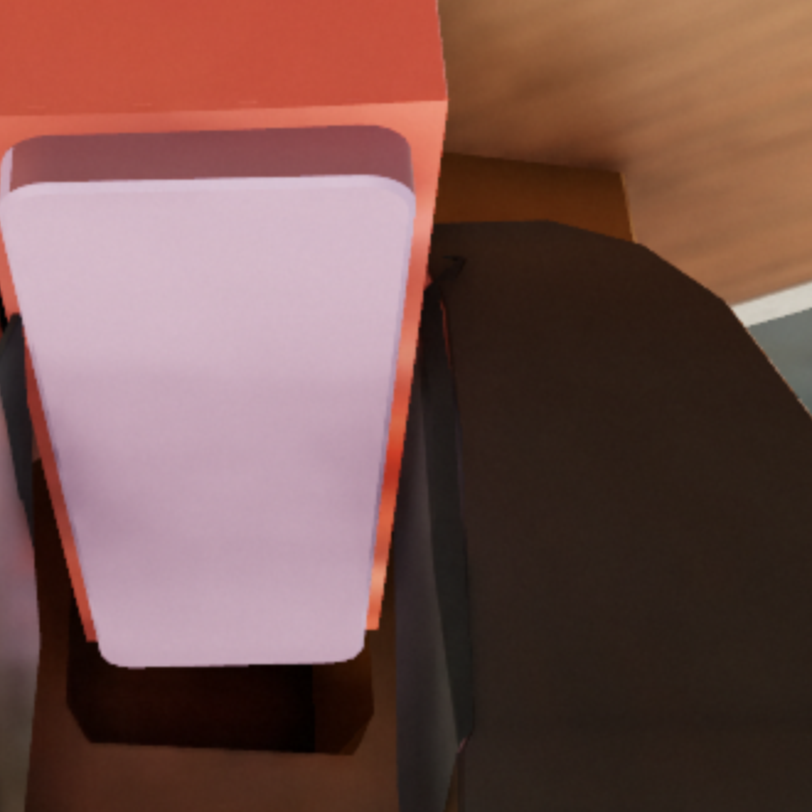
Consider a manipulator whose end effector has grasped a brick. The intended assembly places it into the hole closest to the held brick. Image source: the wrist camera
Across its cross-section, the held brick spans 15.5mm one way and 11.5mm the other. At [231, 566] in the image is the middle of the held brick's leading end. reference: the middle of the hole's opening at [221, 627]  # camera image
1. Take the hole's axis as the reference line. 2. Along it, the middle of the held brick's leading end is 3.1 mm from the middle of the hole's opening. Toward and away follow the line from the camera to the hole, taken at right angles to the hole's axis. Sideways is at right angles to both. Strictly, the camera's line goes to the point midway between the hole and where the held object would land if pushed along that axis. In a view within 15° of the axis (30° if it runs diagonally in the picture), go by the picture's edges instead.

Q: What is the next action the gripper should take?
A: Swing the brick's tail end 11° to the right and 7° further from the camera, pivoting on its leading end. Move the brick 1.2 mm to the right and 1.9 mm nearer to the camera. Then slide it straight in.
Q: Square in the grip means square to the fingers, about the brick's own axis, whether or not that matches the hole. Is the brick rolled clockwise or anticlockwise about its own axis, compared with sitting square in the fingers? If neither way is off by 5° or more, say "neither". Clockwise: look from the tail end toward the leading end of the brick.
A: neither
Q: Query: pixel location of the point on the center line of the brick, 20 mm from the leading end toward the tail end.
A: [223, 401]
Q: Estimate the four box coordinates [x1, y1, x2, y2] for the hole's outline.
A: [63, 505, 377, 756]
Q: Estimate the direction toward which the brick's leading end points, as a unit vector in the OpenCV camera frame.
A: [0.01, 0.62, 0.79]
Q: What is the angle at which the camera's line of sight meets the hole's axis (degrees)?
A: 23
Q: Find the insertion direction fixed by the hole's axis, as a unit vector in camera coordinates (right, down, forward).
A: [-0.22, 0.61, 0.76]
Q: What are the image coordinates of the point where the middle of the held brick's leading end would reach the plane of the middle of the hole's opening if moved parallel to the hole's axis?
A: [219, 587]
